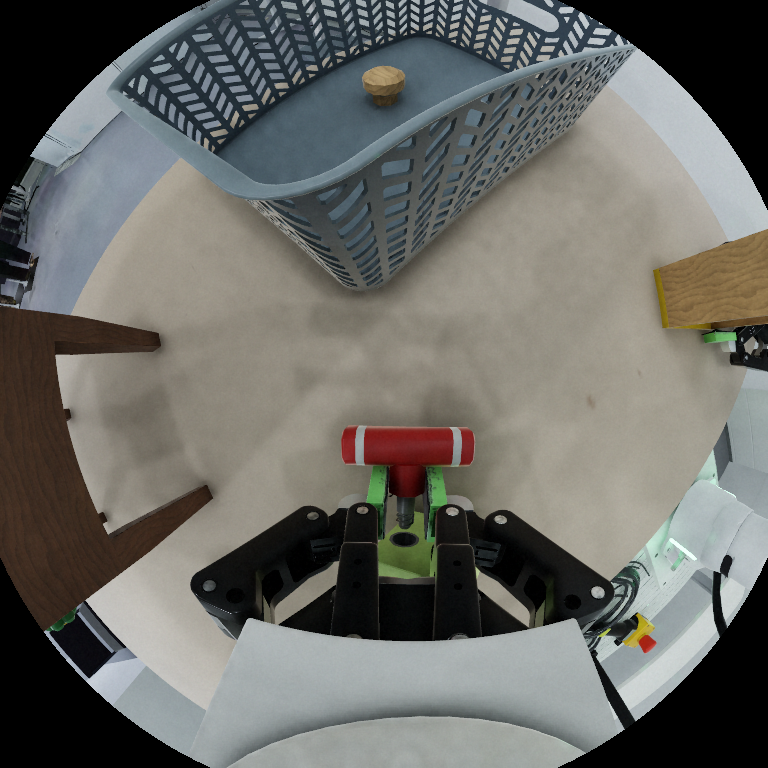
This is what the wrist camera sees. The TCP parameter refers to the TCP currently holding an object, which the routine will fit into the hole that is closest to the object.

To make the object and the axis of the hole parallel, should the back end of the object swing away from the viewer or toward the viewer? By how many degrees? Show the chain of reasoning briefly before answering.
Leading end at (404, 527)
50 mm back along its center line: (408, 440)
If it were straight, that would be at (409, 440)
The difference has a component of 0.2 px toward the viewer
At about 0.49 px/mm, that's 0.2 / 0.49 = 0.4 mm
Its back end leans asin(0.4 / 50) = 0° that way
Answer: 0°
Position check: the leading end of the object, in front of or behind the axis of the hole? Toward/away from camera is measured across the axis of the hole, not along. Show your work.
Leading end at (404, 527), hole at (404, 539)
Gap along the axis ≈ 9.2 mm
Pushed straight in, it lands at (403, 540)
Its miss has a component of 1.7 px toward the viewer
Scale that way ≈ 0.95 px/mm
Offset = 1.7 / 0.95 = 1.8 mm
Answer: In front
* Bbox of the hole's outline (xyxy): [392, 533, 416, 545]
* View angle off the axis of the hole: 56°
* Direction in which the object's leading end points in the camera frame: [-0.01, 1.00, 0.06]
